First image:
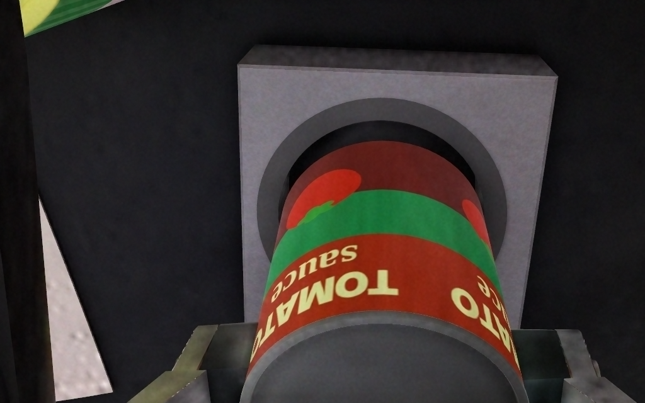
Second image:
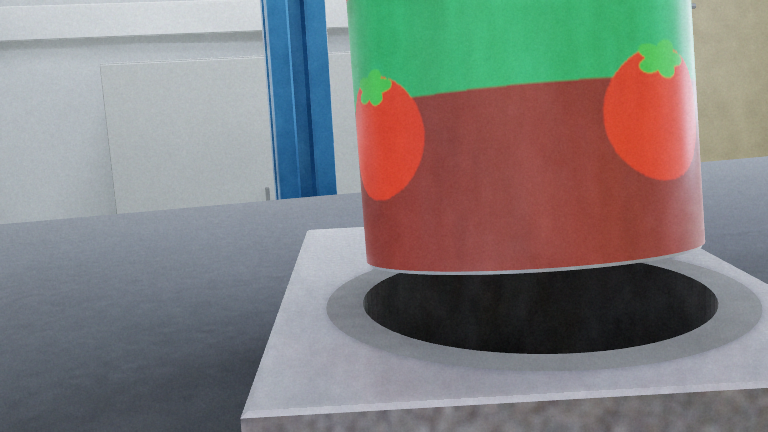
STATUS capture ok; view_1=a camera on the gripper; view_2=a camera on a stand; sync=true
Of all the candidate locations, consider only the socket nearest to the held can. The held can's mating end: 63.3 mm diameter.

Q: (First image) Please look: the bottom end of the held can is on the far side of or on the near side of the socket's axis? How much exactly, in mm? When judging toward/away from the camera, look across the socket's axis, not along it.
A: 0 mm
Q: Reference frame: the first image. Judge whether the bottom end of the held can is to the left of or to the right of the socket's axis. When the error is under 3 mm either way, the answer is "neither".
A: neither
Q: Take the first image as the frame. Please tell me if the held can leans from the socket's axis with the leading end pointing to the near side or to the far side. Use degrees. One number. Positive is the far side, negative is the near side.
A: -8
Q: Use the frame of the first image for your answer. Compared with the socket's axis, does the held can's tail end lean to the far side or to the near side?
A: Far side
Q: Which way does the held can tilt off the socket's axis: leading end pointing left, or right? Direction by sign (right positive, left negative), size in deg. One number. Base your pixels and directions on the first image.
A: -1
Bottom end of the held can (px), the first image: (381, 230)
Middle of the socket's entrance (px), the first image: (379, 219)
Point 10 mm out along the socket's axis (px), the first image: (379, 232)
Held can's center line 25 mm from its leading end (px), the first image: (381, 278)
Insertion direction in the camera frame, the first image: [0.09, -0.39, 0.92]
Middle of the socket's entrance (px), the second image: (533, 293)
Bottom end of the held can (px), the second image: (529, 251)
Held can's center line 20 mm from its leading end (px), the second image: (522, 148)
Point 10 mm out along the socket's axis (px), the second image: (532, 243)
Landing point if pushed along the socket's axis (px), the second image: (530, 293)
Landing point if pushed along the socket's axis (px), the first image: (381, 219)
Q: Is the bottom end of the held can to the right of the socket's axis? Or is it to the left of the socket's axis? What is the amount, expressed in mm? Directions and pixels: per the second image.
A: 1 mm left
